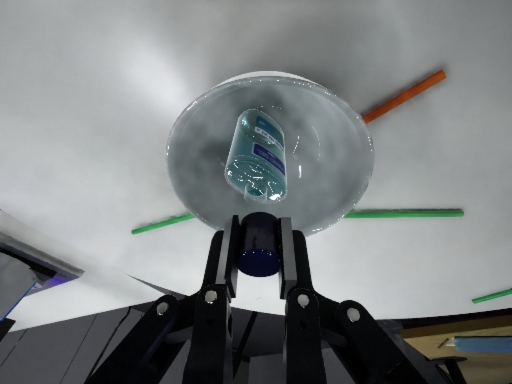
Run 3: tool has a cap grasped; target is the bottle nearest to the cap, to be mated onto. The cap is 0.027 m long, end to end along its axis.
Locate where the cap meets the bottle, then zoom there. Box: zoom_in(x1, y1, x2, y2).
zoom_in(190, 160, 320, 290)
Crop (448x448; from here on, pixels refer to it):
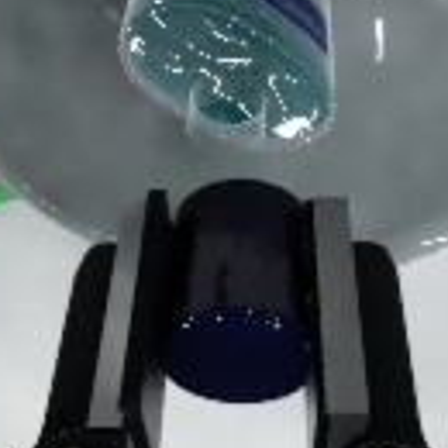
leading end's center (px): (242, 226)
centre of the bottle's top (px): (227, 98)
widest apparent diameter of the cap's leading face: 138 px
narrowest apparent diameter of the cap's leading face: 93 px
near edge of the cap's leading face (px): (247, 177)
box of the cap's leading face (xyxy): [174, 177, 311, 270]
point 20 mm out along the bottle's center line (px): (221, 171)
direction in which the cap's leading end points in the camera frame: [0.04, -0.64, 0.77]
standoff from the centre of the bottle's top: 3.22 cm
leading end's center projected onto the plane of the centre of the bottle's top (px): (250, 100)
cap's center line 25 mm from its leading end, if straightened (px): (234, 359)
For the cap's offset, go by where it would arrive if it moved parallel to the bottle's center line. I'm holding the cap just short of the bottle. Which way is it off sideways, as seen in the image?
Right.
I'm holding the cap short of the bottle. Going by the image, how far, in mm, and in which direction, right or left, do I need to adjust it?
4.6 mm, left
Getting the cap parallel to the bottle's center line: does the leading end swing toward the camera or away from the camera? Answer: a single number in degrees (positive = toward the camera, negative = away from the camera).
3.9
